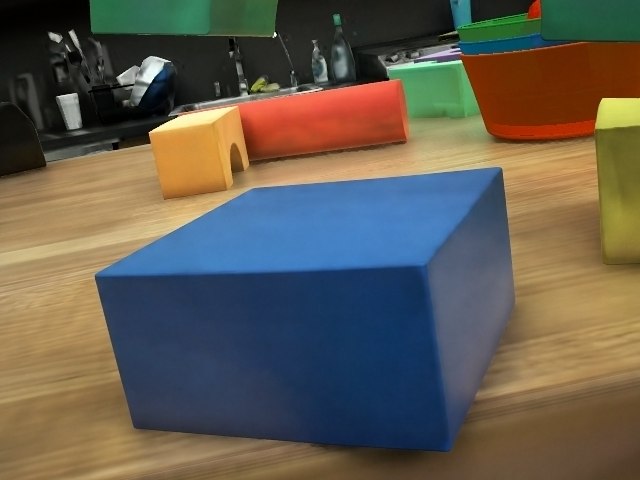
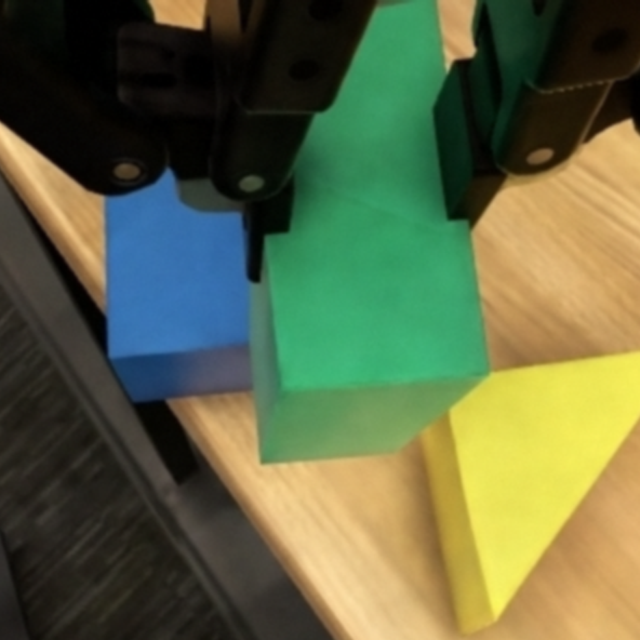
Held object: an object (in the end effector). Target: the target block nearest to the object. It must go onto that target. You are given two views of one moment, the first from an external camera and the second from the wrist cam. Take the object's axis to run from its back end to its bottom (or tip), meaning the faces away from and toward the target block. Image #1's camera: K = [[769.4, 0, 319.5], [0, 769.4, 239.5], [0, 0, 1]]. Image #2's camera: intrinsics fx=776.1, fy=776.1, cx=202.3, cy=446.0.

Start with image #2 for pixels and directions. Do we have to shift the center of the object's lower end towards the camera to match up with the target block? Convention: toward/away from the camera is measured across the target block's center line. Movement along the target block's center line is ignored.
no
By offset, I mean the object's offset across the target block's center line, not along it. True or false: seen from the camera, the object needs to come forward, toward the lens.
False
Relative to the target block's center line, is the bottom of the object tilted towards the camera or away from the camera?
away
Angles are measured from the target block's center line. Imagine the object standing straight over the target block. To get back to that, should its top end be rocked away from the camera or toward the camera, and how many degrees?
Away from the camera, 9 degrees.
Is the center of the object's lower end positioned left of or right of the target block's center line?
right
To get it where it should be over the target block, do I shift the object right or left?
left
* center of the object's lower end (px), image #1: (384, 38)
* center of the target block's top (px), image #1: (316, 215)
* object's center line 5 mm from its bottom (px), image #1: (384, 17)
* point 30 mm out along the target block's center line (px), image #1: (294, 88)
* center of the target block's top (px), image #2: (213, 249)
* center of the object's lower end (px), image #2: (301, 200)
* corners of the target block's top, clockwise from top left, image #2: (102, 173), (313, 144), (339, 334), (105, 361)
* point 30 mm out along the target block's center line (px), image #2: (202, 192)
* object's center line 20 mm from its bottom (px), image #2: (308, 162)
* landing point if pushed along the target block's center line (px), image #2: (302, 271)
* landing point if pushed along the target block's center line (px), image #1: (404, 181)
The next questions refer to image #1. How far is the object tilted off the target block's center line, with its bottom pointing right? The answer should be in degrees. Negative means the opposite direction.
-10
